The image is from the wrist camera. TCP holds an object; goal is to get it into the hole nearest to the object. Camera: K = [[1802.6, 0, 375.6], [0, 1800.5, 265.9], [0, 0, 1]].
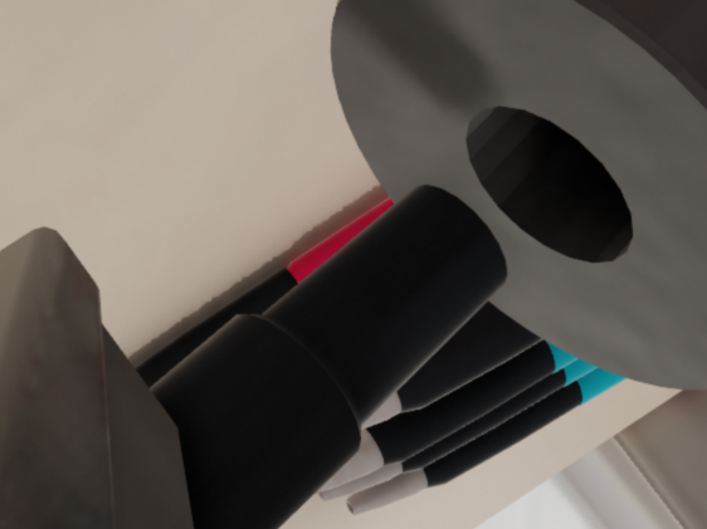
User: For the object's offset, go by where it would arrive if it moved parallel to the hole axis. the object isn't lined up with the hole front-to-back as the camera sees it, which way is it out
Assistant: forward, toward the camera
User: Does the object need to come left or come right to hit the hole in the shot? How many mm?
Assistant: Right, 2.0 mm
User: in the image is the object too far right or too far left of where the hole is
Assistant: too far left
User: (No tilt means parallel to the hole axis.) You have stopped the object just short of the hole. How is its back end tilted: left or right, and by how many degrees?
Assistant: Left, 5°
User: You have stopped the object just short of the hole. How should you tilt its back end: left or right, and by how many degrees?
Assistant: Right, 5°
